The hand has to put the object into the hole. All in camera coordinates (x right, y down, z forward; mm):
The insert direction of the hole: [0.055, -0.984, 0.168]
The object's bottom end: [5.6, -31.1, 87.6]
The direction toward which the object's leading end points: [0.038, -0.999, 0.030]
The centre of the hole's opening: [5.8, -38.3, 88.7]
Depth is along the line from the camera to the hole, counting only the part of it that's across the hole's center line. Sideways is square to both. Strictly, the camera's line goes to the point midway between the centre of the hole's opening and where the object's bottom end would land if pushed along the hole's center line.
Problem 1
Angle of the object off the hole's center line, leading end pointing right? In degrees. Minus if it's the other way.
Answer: -1

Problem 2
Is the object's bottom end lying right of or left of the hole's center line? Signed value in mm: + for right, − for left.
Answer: 0

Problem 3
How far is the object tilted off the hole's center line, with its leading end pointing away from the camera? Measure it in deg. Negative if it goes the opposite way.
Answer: -8
